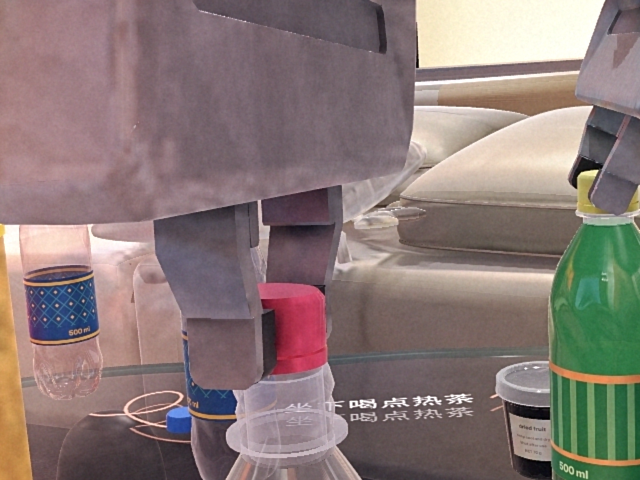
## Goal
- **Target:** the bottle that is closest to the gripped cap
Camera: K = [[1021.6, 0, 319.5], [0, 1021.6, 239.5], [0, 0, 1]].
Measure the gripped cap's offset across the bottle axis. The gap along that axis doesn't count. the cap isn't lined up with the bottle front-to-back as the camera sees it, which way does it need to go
forward, toward the camera
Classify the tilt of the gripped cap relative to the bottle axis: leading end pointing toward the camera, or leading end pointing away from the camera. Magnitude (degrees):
Toward, 4°
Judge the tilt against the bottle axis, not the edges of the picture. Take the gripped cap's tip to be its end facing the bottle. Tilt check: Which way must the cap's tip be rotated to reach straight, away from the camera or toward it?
The tip must be rotated 4° away from the camera.
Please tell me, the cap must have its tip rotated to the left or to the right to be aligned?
To the right.
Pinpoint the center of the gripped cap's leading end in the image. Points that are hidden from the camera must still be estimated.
[270, 361]
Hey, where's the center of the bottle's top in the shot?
[282, 368]
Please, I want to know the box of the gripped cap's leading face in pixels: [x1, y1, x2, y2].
[212, 348, 327, 375]
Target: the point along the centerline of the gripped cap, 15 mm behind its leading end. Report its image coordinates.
[268, 306]
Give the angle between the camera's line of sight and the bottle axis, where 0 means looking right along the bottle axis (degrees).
73°
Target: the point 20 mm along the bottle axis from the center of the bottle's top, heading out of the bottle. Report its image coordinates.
[277, 296]
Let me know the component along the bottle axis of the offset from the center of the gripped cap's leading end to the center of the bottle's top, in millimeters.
1 mm
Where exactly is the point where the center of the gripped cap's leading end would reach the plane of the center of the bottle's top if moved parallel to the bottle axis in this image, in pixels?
[270, 366]
